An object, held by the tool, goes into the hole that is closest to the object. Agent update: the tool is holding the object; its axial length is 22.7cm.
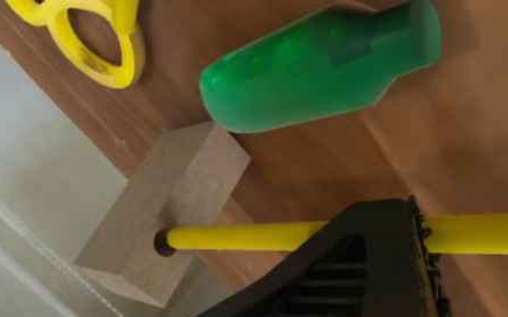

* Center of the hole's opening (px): [166, 242]
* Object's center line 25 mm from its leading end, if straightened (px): [213, 241]
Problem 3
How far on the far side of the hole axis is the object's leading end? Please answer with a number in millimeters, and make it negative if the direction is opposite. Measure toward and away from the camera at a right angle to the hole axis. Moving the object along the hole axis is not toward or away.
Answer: 2
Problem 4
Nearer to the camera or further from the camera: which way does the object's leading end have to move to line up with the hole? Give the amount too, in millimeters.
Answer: 2 mm nearer
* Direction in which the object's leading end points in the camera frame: [-0.66, 0.01, 0.75]
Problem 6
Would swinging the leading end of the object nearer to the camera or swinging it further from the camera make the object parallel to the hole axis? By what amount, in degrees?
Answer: 2.6 degrees further
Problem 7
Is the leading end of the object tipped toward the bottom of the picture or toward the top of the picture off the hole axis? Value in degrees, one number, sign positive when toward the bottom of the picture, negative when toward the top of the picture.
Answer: 2.8
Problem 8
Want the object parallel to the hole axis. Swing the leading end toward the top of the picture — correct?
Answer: Yes
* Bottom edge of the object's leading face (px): [172, 247]
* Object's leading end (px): [172, 238]
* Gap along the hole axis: 1 mm
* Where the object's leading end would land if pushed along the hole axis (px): [170, 237]
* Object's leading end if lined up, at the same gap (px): [168, 242]
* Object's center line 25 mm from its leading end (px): [216, 238]
